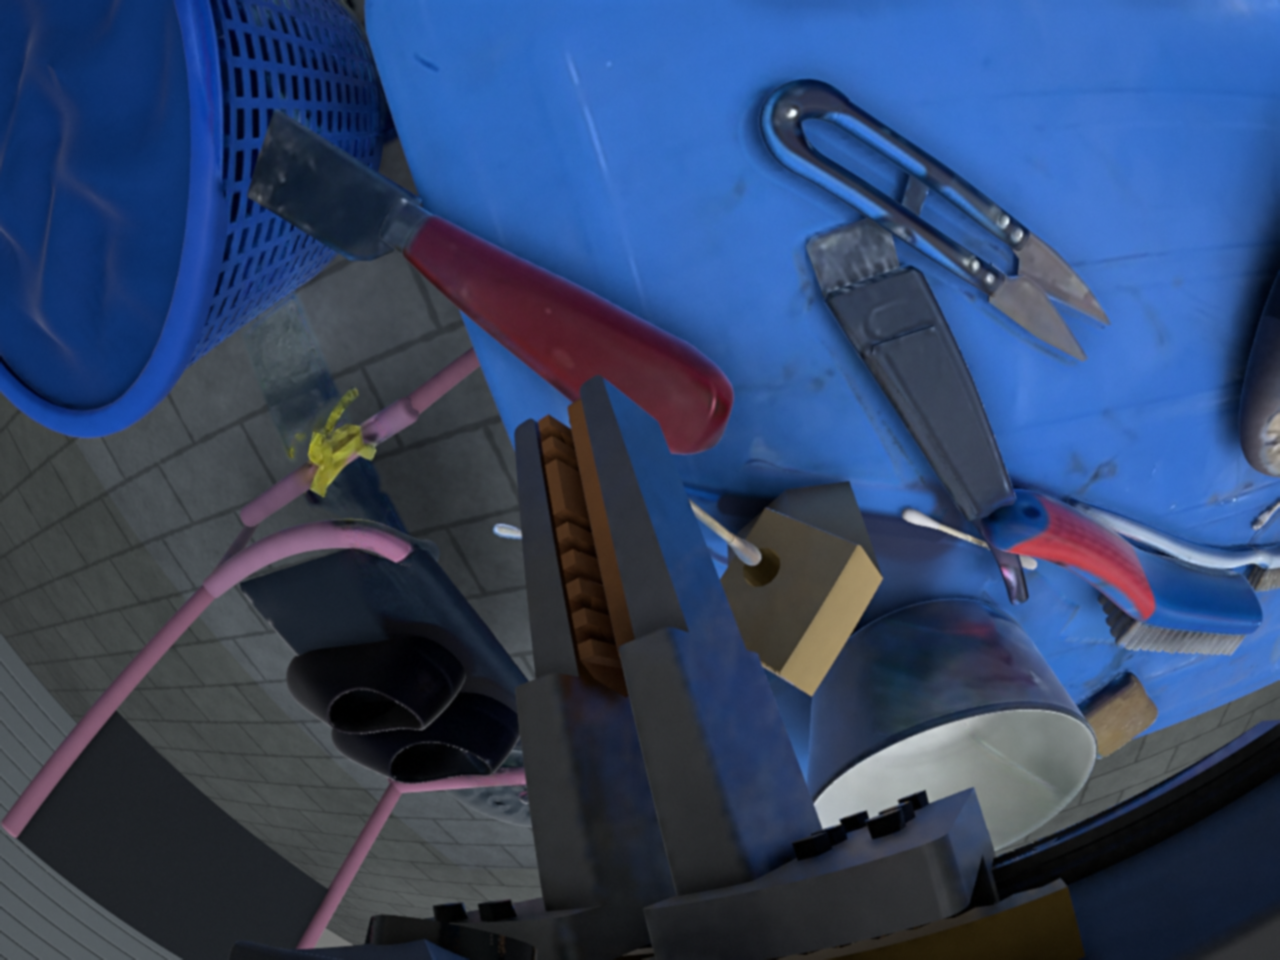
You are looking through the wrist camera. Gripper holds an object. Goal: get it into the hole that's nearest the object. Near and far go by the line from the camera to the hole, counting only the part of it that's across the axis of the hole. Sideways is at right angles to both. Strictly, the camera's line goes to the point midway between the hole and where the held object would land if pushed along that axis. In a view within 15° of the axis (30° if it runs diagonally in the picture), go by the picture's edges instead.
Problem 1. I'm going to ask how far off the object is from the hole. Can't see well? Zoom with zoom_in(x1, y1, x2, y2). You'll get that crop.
zoom_in(660, 470, 840, 650)
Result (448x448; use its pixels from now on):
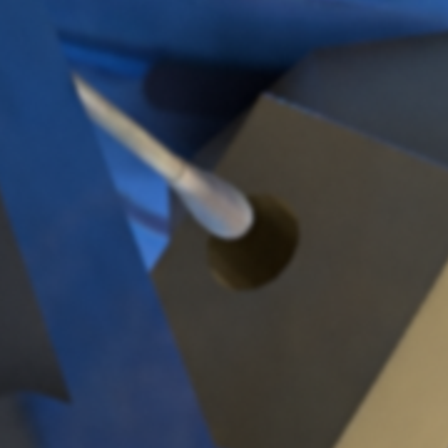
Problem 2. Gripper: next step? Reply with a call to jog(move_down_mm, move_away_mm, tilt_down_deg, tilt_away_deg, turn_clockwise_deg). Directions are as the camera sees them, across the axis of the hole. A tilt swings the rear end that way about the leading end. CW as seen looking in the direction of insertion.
jog(0.4, 2.4, -3, 8, 0)
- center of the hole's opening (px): x=252, y=241
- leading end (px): x=238, y=222
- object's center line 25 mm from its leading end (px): x=121, y=127
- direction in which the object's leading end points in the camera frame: [0.53, 0.41, 0.74]
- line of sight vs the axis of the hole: 37°
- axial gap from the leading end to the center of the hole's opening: 7.0 mm
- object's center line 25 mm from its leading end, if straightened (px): x=106, y=94
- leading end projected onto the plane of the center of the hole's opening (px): x=269, y=252
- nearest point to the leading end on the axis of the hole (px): x=221, y=211
